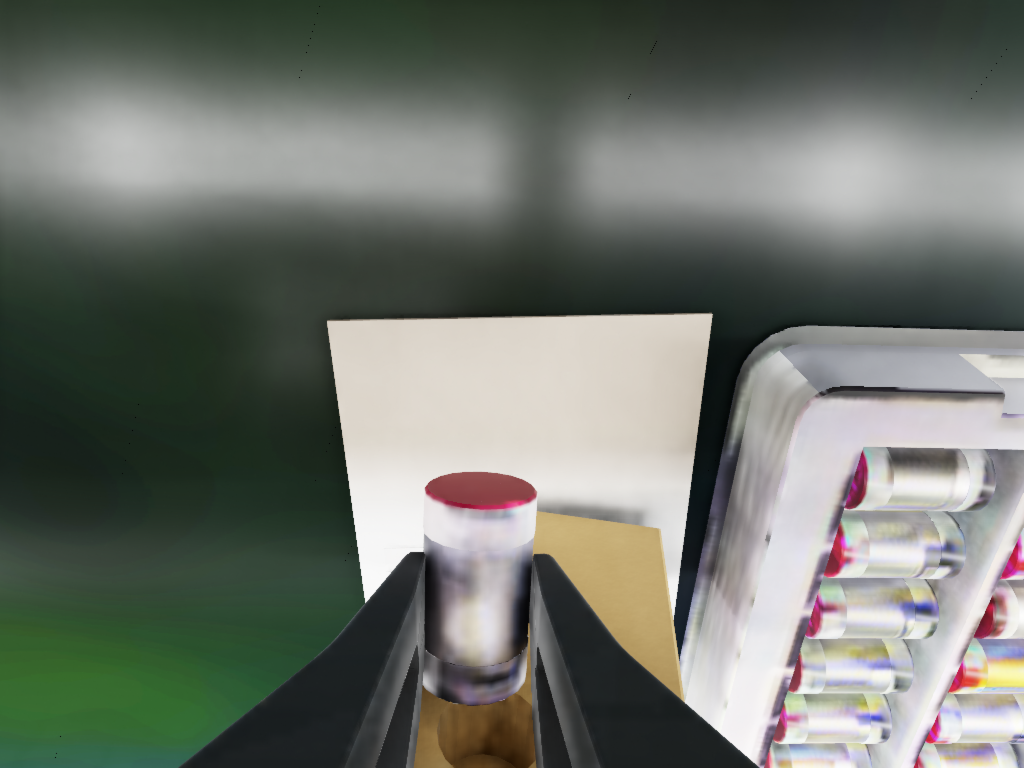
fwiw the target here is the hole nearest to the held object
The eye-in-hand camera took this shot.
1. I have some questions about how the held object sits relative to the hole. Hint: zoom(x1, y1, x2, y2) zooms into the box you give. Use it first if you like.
zoom(260, 288, 740, 768)
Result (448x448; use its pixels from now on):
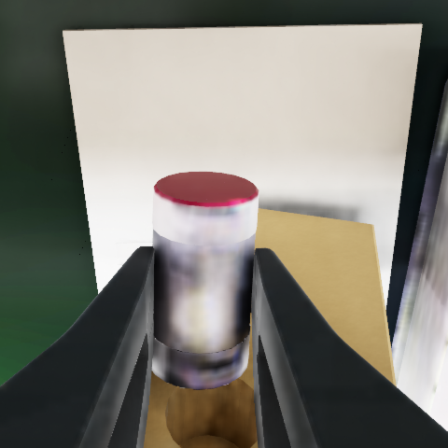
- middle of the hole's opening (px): [214, 413]
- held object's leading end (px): [198, 359]
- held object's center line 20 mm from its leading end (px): [203, 258]
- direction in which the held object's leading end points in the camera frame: [-0.05, 0.99, 0.16]
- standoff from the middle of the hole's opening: 14.3 mm
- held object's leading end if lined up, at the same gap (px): [220, 361]
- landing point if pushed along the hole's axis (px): [193, 411]
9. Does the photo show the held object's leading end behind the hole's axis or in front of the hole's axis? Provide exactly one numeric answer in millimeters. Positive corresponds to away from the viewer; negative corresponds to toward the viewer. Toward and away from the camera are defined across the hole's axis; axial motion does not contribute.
0.0
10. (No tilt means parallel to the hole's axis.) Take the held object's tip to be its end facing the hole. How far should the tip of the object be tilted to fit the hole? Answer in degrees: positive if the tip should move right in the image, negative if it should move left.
-2°
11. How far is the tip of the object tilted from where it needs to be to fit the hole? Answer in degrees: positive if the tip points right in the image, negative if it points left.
+2°
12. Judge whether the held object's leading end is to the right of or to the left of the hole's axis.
left
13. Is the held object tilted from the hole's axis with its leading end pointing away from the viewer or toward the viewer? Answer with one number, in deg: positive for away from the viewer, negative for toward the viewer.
-16
